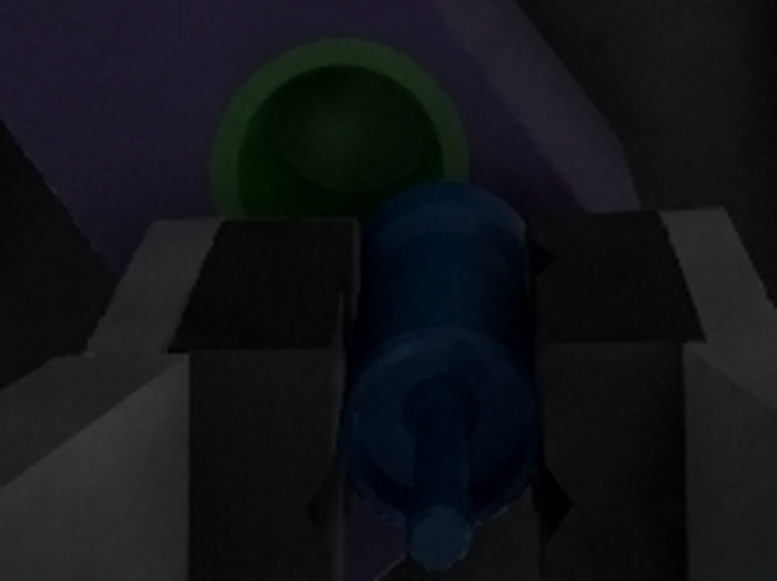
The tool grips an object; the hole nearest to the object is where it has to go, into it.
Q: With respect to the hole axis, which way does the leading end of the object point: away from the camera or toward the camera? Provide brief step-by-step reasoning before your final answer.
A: If it were straight, the object would be seen about 30° from end-on
It's seen about 35° from end-on
Its rear end leans 35 - 30 = 5° away from the camera, so its leading end points toward the camera
Answer: toward

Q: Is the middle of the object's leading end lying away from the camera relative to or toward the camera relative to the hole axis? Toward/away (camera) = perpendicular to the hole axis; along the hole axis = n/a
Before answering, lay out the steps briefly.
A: Leading end at (444, 269), hole at (340, 170)
Gap along the axis ≈ 5.5 mm
Pushed straight in, it lands at (445, 230)
Its miss has a component of 47.6 px away from the camera
Scale that way ≈ 12.49 px/mm
Offset = 47.6 / 12.49 = 3.8 mm
Answer: away

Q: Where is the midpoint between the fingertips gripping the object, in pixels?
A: (443, 303)

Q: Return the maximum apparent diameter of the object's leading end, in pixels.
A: 189 px

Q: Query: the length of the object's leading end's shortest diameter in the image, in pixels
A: 182 px

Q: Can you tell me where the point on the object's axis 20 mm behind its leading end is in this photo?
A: (439, 503)

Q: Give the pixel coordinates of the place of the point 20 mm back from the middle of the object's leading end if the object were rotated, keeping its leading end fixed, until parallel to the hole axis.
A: (439, 470)

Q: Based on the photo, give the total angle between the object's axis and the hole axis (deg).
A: 6°
